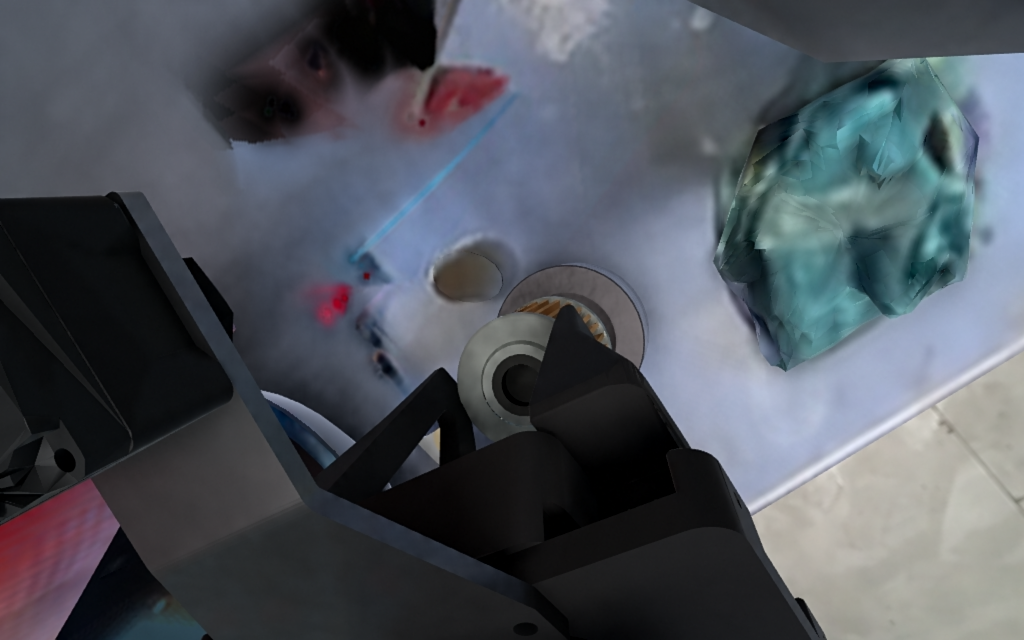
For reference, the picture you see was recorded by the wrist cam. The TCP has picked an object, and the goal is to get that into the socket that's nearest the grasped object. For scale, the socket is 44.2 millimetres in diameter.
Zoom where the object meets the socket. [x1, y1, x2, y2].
[480, 270, 680, 470]
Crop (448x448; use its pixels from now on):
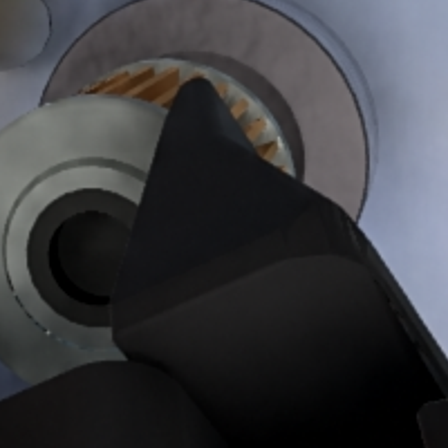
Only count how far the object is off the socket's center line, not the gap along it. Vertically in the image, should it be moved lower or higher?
Lower
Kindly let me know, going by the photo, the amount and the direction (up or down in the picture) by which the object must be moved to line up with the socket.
Down, 3.0 mm
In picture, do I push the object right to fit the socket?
No
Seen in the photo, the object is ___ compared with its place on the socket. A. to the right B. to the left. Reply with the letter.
A
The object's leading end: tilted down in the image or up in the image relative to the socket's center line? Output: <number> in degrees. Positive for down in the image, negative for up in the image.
-1
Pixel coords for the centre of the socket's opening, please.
(194, 160)
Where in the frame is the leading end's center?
(167, 185)
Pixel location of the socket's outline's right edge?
(305, 165)
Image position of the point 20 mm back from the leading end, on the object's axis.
(141, 211)
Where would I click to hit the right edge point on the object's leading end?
(295, 191)
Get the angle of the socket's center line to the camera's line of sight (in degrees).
14
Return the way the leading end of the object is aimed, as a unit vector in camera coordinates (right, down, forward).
[0.26, -0.14, 0.95]
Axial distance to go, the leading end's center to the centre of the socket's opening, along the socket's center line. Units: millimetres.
Can't tell exactly when looking along the axis: roughly 35 to 64 mm. A look from the side would settle it.
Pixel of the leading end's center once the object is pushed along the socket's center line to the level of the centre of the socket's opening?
(214, 146)
